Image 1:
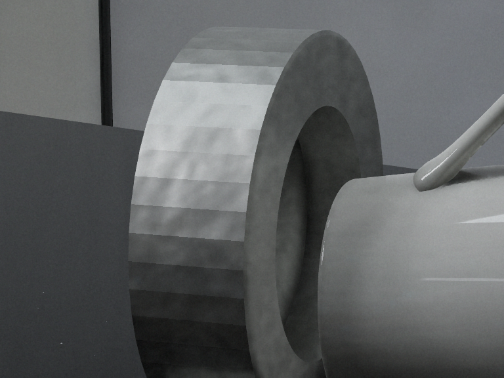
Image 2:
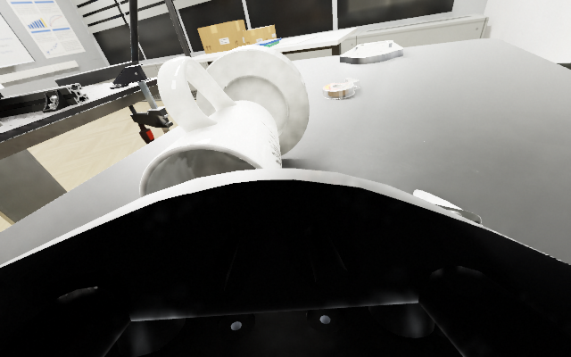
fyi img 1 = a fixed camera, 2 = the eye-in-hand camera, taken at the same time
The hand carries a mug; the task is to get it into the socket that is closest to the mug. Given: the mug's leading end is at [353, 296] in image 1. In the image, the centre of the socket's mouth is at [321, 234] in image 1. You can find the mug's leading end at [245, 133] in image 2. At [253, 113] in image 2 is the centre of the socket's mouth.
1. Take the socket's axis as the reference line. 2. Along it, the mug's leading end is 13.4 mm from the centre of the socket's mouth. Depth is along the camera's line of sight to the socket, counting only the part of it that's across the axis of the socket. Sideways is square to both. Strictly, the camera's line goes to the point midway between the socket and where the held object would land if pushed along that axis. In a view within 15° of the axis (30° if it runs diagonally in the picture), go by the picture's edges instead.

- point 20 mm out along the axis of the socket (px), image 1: [385, 238]
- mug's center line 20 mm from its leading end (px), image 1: [419, 296]
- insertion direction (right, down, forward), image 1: [-0.93, -0.06, 0.37]
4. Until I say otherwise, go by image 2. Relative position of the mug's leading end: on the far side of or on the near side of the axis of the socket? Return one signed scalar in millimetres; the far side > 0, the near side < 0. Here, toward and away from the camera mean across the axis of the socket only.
18.5
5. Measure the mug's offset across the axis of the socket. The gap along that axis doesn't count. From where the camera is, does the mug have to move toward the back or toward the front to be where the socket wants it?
front
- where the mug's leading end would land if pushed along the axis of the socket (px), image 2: [247, 128]
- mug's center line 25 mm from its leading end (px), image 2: [242, 142]
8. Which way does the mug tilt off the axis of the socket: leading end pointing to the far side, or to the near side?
far side
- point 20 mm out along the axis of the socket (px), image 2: [250, 120]
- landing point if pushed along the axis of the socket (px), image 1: [310, 292]
